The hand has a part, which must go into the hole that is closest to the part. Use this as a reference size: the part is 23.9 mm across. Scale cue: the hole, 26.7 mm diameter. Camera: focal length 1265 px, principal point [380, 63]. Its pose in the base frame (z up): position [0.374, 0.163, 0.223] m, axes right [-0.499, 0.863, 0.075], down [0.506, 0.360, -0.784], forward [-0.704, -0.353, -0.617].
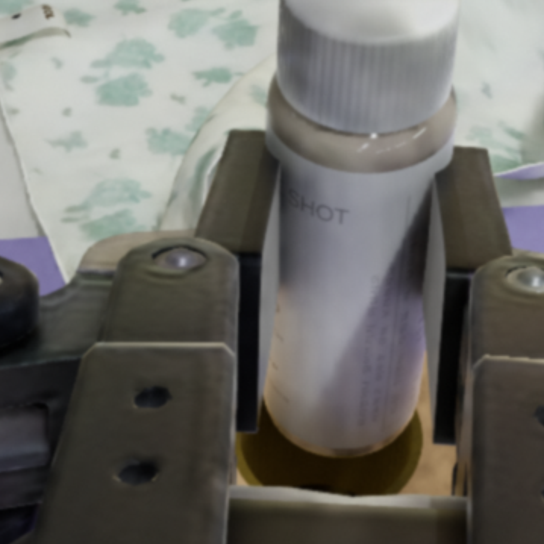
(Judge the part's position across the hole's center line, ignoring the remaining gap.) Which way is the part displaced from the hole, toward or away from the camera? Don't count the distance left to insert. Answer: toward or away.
away

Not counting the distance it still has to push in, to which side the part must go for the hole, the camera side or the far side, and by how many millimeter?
To the camera side, 3.0 mm.

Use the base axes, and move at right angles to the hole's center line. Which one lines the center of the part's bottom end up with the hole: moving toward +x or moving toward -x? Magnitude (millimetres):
3.4 mm +x

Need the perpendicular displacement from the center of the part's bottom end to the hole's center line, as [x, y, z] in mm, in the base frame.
[3.4, 0.0, 0.0]

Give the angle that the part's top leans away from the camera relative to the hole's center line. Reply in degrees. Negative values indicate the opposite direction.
-1

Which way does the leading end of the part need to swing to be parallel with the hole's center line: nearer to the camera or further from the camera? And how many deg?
1° nearer

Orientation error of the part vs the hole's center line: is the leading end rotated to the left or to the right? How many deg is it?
1° right

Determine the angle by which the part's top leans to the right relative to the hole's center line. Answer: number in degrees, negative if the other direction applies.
-1

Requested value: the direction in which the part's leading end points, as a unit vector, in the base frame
[-0.02, 0.00, -1.00]
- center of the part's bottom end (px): [340, 396]
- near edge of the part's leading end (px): [334, 462]
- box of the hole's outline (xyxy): [239, 362, 412, 509]
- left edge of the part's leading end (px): [264, 390]
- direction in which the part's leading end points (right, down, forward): [-0.07, 0.78, 0.63]
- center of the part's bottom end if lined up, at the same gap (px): [328, 411]
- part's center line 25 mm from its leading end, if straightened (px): [350, 286]
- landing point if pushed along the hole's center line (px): [338, 416]
